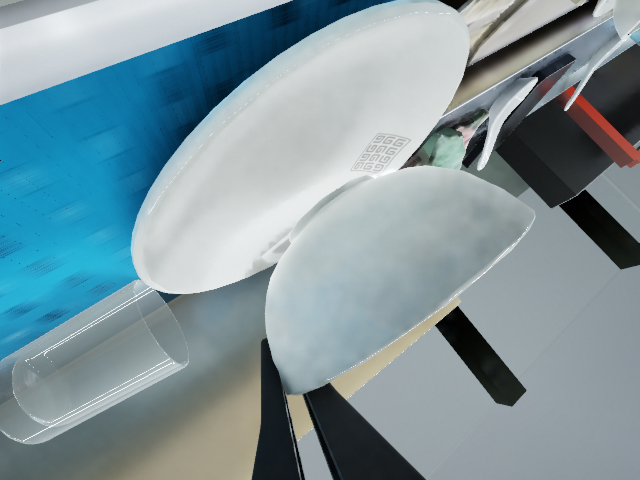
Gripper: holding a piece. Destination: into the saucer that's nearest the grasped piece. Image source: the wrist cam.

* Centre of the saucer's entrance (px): [318, 191]
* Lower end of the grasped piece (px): [330, 210]
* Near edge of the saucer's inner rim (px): [252, 104]
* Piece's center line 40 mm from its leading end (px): [387, 283]
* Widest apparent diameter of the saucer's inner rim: 384 px
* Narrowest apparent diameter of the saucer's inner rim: 142 px
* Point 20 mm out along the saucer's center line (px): [345, 225]
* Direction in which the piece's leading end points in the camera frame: [-0.59, -0.79, 0.19]
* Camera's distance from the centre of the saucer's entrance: 14.5 cm
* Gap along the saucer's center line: 11 mm
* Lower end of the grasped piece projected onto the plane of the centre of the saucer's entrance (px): [316, 191]
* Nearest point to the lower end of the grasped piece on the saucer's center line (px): [332, 209]
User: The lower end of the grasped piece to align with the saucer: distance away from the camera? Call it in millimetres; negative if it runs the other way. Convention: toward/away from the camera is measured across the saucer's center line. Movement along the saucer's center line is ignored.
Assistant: 1
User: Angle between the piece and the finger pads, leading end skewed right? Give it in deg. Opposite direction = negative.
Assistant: -17.1
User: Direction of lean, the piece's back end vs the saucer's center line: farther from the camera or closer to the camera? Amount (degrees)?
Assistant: Farther, 0.7°
